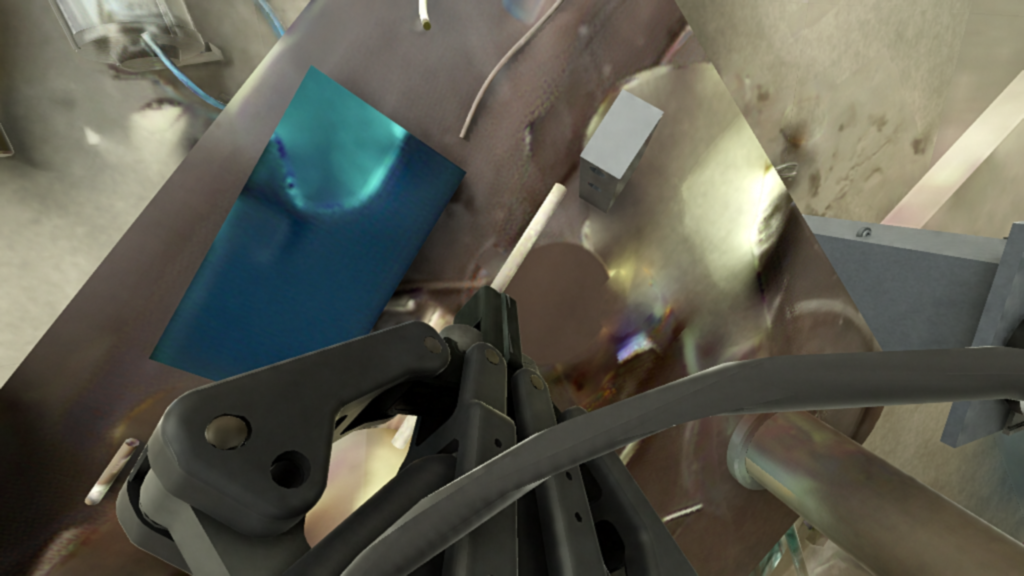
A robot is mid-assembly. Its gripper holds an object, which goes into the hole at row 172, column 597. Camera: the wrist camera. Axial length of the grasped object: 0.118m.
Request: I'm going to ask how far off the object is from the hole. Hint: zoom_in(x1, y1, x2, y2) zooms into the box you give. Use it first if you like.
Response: zoom_in(470, 120, 640, 290)
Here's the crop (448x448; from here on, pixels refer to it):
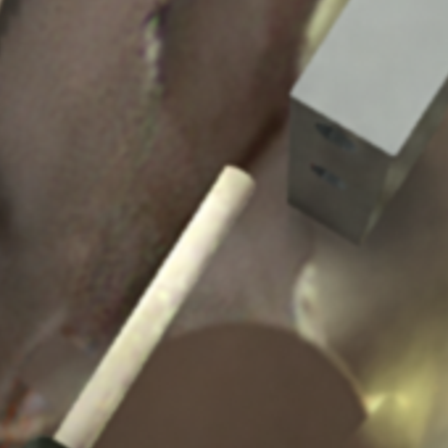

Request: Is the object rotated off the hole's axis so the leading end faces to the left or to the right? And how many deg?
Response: 0°

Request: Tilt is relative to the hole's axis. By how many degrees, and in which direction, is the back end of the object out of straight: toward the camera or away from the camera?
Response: 9°, toward the camera

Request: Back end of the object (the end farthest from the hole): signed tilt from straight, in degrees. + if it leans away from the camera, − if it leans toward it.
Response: -9°
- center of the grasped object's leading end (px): (240, 177)
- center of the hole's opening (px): (335, 137)
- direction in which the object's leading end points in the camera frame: [0.53, -0.84, 0.07]

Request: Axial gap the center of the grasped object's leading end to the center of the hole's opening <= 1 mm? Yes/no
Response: no
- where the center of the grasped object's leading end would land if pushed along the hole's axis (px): (292, 97)
